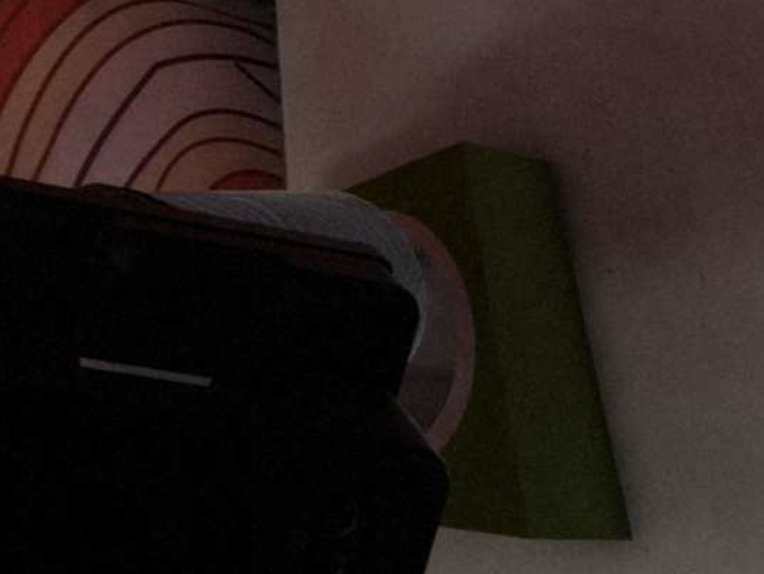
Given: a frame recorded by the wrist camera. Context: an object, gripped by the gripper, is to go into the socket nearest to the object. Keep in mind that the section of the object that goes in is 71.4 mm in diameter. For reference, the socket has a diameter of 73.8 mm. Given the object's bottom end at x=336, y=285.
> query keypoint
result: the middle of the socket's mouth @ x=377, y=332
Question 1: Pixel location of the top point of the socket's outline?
x=381, y=229

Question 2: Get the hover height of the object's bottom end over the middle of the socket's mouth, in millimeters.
19.1

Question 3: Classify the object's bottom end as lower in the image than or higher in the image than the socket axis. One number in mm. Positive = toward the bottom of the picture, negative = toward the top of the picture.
-14.5

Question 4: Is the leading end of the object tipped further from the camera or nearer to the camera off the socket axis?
Further

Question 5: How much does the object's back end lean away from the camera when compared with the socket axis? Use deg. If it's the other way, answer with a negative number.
-20

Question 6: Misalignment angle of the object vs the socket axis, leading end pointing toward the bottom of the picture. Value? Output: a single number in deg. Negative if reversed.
-13

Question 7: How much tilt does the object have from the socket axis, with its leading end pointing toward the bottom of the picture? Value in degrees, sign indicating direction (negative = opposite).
-13
